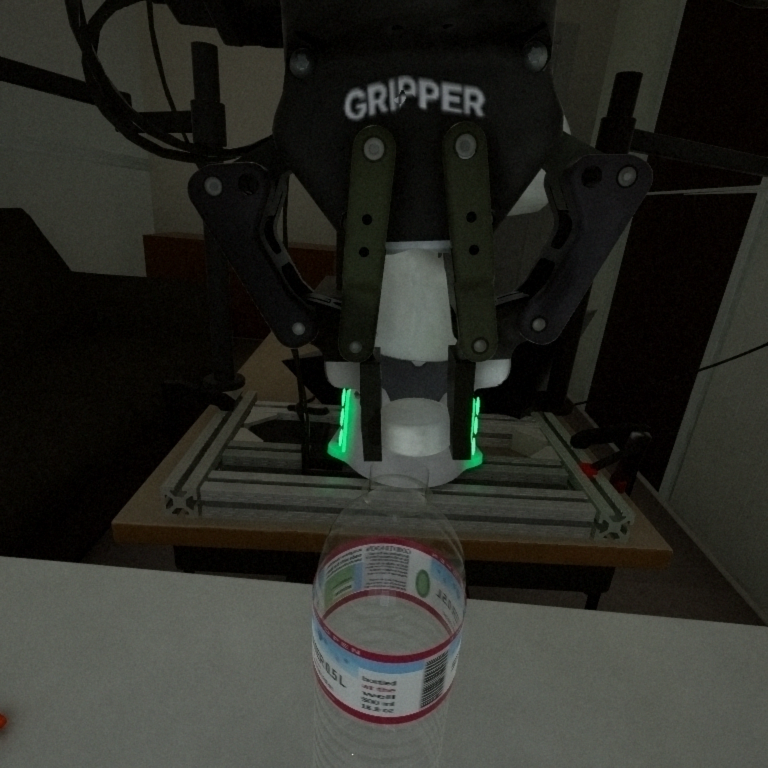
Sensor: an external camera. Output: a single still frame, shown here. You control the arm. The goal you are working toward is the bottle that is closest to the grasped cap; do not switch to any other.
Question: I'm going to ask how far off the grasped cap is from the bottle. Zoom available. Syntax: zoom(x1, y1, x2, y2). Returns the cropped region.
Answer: zoom(290, 350, 450, 510)
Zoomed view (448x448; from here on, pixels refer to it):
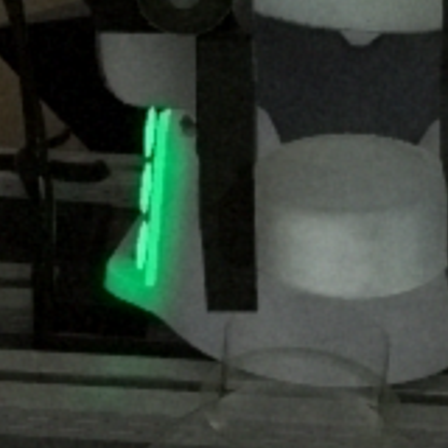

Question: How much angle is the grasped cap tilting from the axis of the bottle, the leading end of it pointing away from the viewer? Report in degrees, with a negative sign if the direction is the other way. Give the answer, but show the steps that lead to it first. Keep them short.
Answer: If it were straight, the grasped cap would be seen about 63° from end-on
It's seen about 62° from end-on
Its top leans 63 - 62 = 1° toward the viewer, so its leading end points away from the viewer
=> +1

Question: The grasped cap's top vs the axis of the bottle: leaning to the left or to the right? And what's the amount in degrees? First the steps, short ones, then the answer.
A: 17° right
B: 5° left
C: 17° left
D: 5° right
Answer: Leading end at (349, 247)
10 mm back along its center line: (349, 181)
If it were straight, that would be at (356, 181)
The difference has a component of 7.0 px to the left
At about 7.47 px/mm, that's 7.0 / 7.47 = 0.9 mm
Its top leans asin(0.9 / 10) = 5° that way, so its leading end points to the right
=> B

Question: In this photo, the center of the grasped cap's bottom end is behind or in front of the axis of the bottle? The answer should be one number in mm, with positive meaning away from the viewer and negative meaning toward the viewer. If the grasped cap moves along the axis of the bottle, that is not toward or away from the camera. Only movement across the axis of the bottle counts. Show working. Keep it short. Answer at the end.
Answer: Leading end at (349, 247), bottle at (307, 336)
Gap along the axis ≈ 10.0 mm
Pushed straight on, it lands at (341, 311)
Its miss has a component of 28.9 px away from the viewer
Scale that way ≈ 3.7 px/mm
Offset = 28.9 / 3.7 = 7.8 mm
=> +7.8

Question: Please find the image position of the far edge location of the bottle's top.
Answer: (312, 295)

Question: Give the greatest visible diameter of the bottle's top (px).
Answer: 166 px

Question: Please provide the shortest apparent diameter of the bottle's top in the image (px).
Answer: 86 px
